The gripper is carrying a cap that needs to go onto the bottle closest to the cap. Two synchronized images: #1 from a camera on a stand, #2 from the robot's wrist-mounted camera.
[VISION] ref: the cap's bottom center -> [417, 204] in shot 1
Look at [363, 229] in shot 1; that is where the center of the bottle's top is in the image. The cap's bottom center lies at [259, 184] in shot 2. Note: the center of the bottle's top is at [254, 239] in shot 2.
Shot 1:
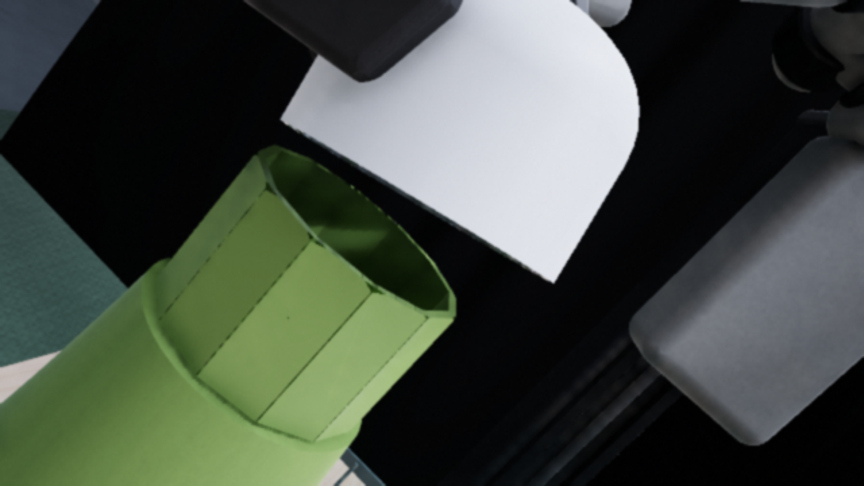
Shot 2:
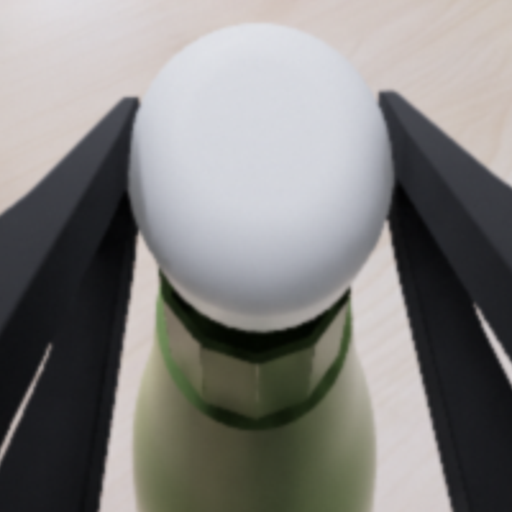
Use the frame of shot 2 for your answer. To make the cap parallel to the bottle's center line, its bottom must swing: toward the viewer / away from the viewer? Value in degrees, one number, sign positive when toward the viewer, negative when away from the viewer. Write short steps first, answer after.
If it were straight, the cap would be seen about 29° from end-on
It's seen about 14° from end-on
Its back end leans 29 - 14 = 15° toward the viewer, so its bottom points away from the viewer
Answer: 15

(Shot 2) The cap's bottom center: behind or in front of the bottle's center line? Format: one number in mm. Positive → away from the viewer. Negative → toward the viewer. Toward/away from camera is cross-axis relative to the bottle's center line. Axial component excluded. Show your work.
Shot 2: bottom at [259, 184], bottle at [254, 239]
Shot 1: bottom at [417, 204], bottle at [363, 229]
Let g be the gap along the axis, d the offset away from shot 2's camera, and s the offset to the right in shot 2
s ≈ 0.6 mm
In shot 2 it looks 8.7 mm out along the axis: 0.43 g + 0.9 d = 8.7
In shot 1 it looks 7.5 mm out along the axis: 0.97 g - 0.18 d - 0.18 s = 7.5
Solving: g = 8.9 mm, d = 5.4 mm
Answer: 5.4

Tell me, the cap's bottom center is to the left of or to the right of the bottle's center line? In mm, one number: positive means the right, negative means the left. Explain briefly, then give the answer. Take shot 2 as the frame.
Bottom at [259, 184], bottle at [254, 239]
Gap along the axis ≈ 8.9 mm
Pushed straight on, it lands at [258, 210]
Its miss has a component of 3.1 px to the right
Scale that way ≈ 5.25 px/mm
Offset = 3.1 / 5.25 = 0.6 mm
Answer: 0.6
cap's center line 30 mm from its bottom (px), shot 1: [526, 16]
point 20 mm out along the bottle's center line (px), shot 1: [452, 126]
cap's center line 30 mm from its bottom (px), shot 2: [261, 130]
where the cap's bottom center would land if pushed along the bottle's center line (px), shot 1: [376, 250]

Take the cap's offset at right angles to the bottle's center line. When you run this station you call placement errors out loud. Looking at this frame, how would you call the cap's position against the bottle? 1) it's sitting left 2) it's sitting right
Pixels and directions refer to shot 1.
2
